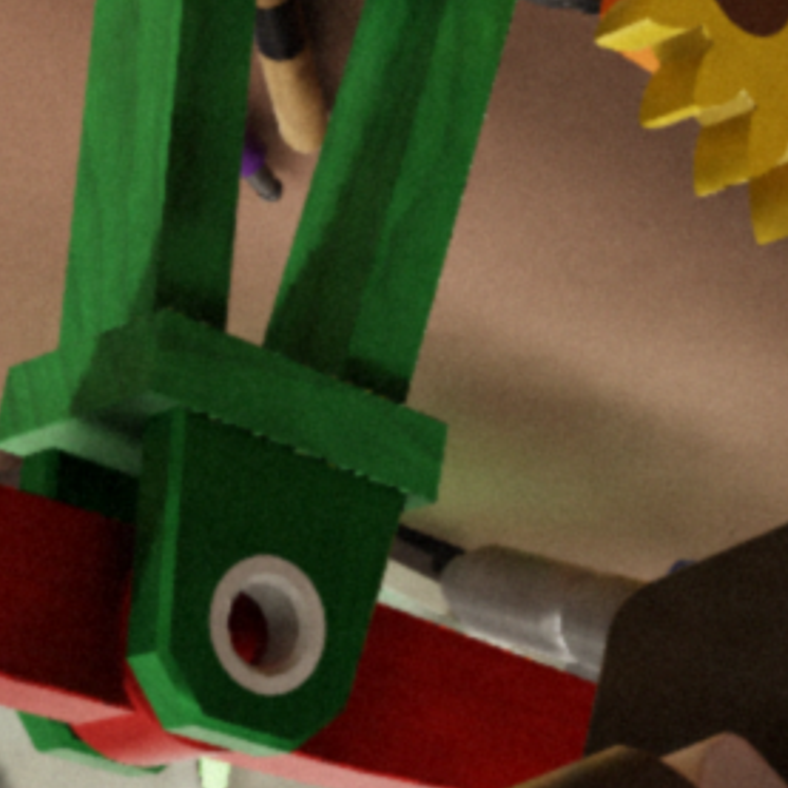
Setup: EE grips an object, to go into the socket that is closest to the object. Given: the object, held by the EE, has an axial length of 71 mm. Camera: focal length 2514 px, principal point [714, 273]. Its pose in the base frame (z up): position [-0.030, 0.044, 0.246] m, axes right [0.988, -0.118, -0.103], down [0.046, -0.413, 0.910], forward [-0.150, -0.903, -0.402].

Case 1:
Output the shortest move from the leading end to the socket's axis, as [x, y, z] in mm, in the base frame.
[1.2, -1.6, -1.1]
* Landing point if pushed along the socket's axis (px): [246, 631]
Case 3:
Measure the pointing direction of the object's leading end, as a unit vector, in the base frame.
[-0.70, -0.65, -0.30]
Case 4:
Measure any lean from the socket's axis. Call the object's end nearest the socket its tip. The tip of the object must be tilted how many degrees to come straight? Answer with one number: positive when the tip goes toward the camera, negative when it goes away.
+12°
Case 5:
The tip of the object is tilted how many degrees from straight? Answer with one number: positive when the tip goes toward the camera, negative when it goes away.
-12°
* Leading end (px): [464, 582]
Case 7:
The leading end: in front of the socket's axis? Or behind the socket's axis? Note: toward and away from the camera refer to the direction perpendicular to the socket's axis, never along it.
In front
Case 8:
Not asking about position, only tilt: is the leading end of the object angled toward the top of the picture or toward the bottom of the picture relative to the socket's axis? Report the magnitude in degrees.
Up, 14°
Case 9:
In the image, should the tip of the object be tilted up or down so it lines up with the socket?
down
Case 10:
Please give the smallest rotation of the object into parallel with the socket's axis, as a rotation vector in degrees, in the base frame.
[-11, 14, -4]
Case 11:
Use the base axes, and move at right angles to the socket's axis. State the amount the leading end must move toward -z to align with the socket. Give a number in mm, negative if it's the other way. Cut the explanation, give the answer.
1.1
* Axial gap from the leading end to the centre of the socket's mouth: 29.3 mm
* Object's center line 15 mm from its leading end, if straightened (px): [594, 553]
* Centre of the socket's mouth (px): [267, 624]
